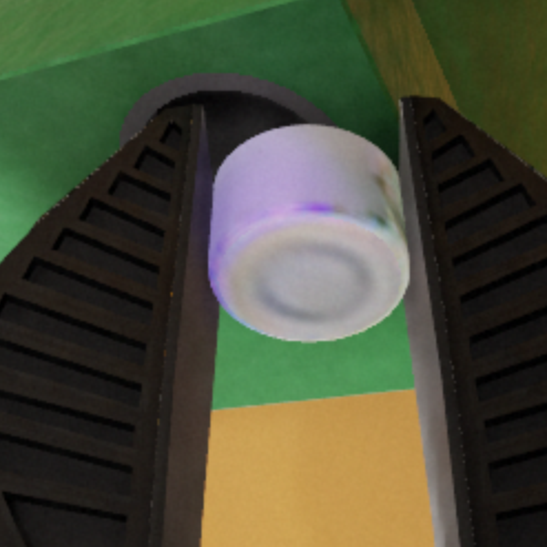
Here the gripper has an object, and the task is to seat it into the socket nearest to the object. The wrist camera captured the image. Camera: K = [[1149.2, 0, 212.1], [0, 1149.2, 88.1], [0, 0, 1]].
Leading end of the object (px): (306, 189)
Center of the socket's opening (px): (236, 167)
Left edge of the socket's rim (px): (139, 142)
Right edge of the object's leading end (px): (397, 202)
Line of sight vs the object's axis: 44°
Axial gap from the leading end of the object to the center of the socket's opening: 3 mm
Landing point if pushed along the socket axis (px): (309, 175)
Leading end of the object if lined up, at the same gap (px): (232, 181)
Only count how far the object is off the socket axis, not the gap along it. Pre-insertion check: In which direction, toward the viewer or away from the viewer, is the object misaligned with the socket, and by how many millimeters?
Toward the viewer, 2 mm
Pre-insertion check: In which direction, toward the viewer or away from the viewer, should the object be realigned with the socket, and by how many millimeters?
Away from the viewer, 2 mm
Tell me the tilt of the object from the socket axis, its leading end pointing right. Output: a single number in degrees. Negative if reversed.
-9
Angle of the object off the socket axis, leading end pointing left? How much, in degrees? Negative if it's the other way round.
9
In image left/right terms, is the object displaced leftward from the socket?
No
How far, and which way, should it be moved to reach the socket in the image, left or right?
9 mm left
